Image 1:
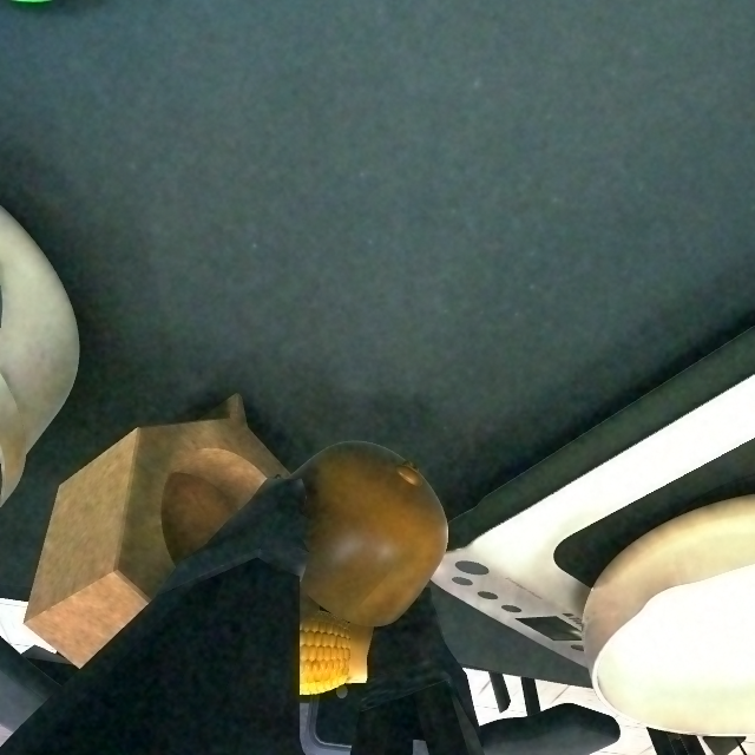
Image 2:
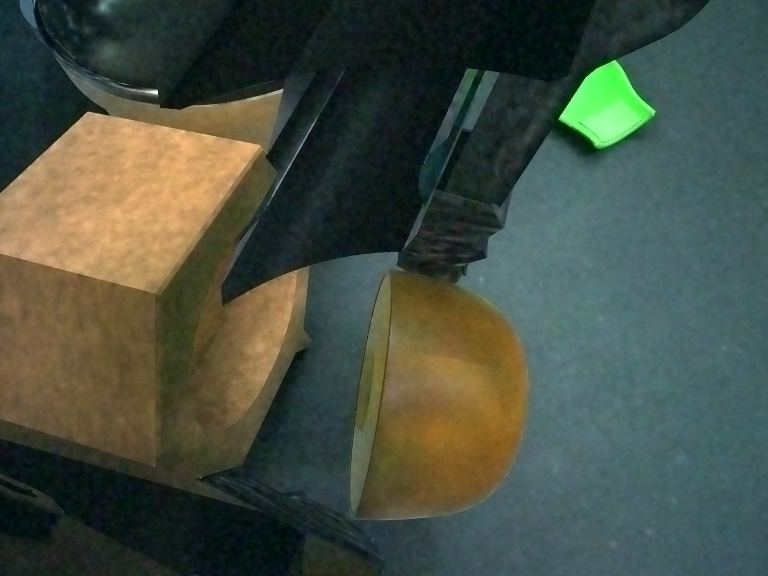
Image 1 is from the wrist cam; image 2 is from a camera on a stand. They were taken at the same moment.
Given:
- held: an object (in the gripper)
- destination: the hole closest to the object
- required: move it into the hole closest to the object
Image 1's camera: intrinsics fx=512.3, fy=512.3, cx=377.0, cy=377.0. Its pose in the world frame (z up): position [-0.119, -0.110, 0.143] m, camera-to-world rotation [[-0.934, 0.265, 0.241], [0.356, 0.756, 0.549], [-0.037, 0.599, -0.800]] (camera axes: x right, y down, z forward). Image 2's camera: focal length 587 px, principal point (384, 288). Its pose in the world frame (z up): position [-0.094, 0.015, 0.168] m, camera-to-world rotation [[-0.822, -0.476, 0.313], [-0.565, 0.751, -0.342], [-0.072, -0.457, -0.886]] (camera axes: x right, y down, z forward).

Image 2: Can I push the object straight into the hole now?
No. Tilt the object's rear end 6.2° down in the image and 16.3° toward the camera, pivoting on its leading end. Shift the object 7 mm up in the image and 18 mm away from the camera. Then slide it straight in.
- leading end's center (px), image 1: (337, 549)
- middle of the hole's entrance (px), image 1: (236, 524)
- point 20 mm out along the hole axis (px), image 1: (283, 498)
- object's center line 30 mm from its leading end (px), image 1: (413, 473)
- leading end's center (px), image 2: (362, 387)
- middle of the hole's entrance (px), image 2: (251, 323)
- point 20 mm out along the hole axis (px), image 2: (334, 345)
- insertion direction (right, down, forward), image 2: [-0.95, -0.23, 0.19]
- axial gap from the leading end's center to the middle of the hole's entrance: 32 mm
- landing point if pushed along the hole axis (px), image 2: (207, 345)
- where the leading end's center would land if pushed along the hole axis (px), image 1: (253, 588)
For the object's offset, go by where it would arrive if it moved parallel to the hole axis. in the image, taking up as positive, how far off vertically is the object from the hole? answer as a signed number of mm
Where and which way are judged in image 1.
-19 mm
